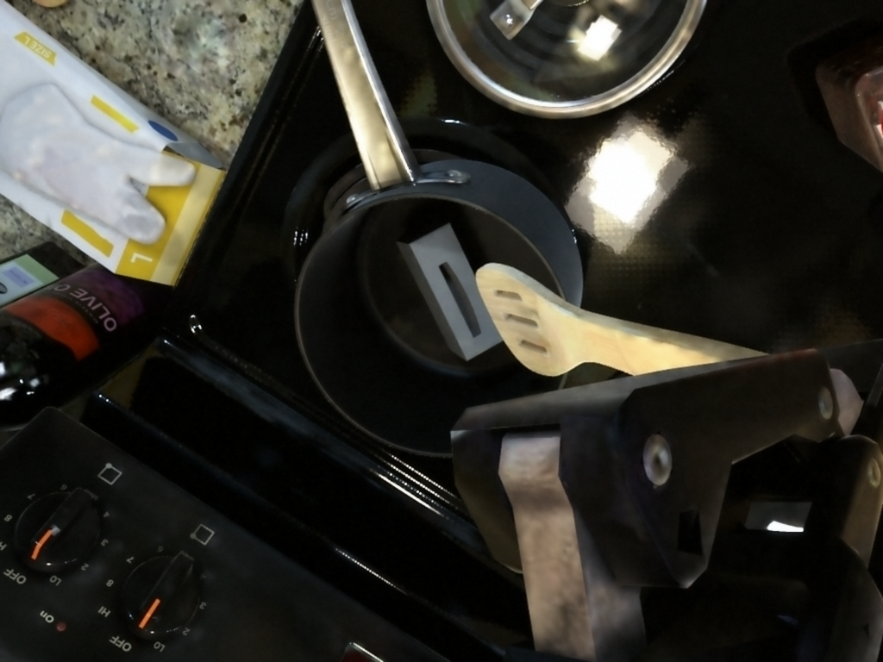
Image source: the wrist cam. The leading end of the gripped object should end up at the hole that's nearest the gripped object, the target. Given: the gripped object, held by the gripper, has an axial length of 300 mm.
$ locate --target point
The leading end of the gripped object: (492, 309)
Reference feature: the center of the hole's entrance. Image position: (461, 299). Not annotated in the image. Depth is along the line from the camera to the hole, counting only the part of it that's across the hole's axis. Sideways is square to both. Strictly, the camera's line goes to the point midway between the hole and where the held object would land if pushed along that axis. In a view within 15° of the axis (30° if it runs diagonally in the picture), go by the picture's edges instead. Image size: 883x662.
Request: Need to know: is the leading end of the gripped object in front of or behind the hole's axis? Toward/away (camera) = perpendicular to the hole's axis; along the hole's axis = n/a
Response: In front

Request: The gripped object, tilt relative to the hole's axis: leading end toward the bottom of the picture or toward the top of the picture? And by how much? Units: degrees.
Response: 1° down

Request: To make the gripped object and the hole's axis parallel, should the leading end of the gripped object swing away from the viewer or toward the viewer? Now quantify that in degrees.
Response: 1° toward

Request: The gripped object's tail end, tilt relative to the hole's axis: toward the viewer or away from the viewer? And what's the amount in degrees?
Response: 1° toward
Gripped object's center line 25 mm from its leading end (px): (507, 314)
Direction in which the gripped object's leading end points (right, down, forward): [-0.25, -0.13, 0.96]
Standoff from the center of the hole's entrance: 101.6 mm
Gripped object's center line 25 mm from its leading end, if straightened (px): (508, 315)
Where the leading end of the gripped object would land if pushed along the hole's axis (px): (442, 289)
